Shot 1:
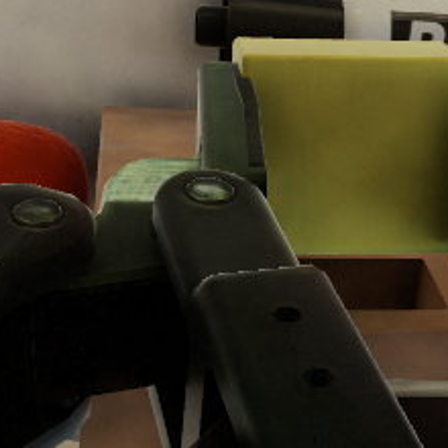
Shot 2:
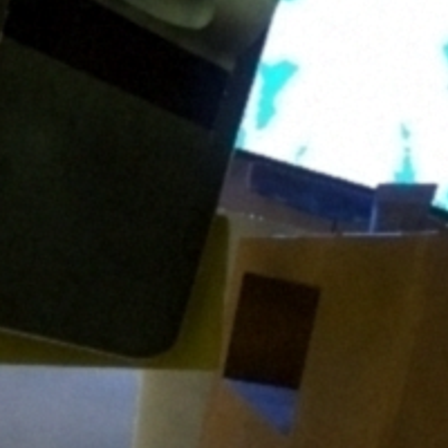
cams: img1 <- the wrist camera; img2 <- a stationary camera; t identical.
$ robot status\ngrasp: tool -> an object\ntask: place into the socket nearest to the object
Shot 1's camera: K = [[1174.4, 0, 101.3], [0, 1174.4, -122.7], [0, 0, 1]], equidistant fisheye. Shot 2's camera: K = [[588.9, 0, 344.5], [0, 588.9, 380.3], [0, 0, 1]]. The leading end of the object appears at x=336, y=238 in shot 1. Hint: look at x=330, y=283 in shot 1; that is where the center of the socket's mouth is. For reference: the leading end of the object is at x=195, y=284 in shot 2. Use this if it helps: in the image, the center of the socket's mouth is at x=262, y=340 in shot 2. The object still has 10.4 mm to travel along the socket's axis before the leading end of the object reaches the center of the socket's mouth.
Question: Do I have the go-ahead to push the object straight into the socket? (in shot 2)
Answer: Not yet. Swing the object's rear end 7 degrees toward the top of the picture, pivoting on its leading end. Move the object 5.5 mm toward the bottom of the picture and 1.5 mm to the far side. Then guide it straight in.
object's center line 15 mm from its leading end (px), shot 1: x=343, y=139
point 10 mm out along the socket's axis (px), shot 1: x=337, y=224
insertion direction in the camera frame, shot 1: [-0.05, 0.99, 0.14]
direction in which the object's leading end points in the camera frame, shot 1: [-0.03, 1.00, 0.02]
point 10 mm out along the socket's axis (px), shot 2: x=188, y=327
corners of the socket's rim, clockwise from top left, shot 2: x=243, y=271, x=322, y=285, x=288, y=439, x=222, y=378
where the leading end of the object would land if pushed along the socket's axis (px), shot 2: x=273, y=301
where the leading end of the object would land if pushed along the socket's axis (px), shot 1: x=328, y=299
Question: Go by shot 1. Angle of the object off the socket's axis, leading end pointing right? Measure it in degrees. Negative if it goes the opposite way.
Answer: 2
